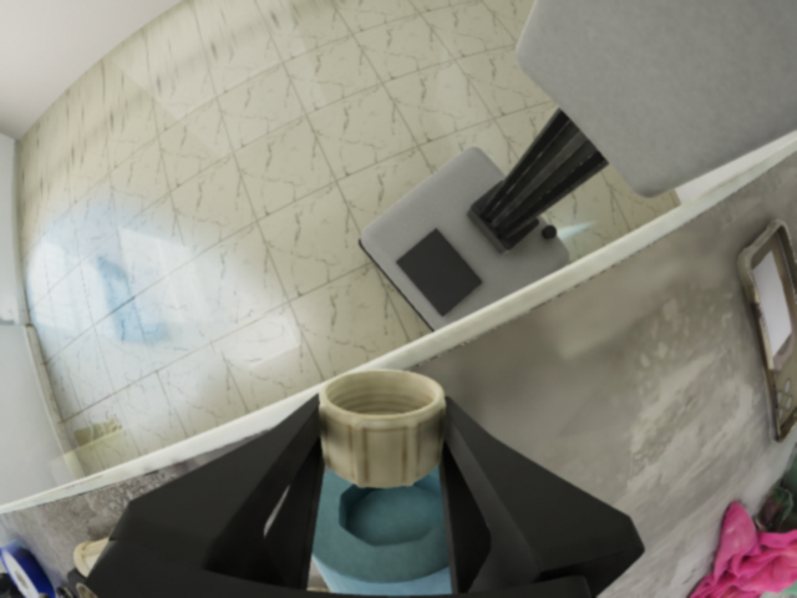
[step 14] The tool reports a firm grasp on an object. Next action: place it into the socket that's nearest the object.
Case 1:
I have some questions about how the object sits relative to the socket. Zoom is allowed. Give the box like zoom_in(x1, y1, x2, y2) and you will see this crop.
zoom_in(260, 298, 560, 598)
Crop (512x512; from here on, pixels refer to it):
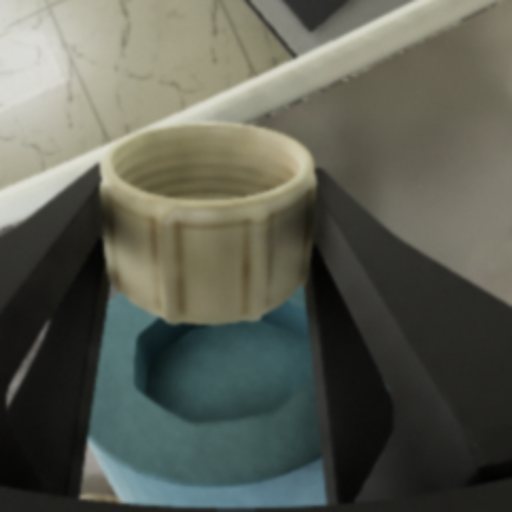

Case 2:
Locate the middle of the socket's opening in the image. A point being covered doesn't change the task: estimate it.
(224, 349)

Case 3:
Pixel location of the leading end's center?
(208, 272)

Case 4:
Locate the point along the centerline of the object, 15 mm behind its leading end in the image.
(207, 206)

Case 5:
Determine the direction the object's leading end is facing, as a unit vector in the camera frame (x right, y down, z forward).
[0.00, 0.99, 0.15]

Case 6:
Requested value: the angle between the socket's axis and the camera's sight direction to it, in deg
44

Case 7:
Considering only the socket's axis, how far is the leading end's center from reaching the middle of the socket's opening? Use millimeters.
26.4 mm

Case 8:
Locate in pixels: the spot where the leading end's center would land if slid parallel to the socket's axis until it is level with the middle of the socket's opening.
(228, 361)

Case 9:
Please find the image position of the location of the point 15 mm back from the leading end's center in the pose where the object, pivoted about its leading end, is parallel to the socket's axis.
(195, 210)

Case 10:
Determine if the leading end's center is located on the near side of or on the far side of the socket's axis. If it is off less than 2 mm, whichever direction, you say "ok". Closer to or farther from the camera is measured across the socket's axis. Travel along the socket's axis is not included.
Near side

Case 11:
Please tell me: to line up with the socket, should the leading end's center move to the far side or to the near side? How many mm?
3.7 mm to the far side

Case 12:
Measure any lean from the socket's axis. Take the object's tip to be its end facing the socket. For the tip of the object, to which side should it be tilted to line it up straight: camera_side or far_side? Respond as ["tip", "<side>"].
["tip", "far_side"]

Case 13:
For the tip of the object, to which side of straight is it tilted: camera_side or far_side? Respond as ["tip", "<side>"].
["tip", "camera_side"]

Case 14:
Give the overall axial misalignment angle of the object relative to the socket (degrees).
10
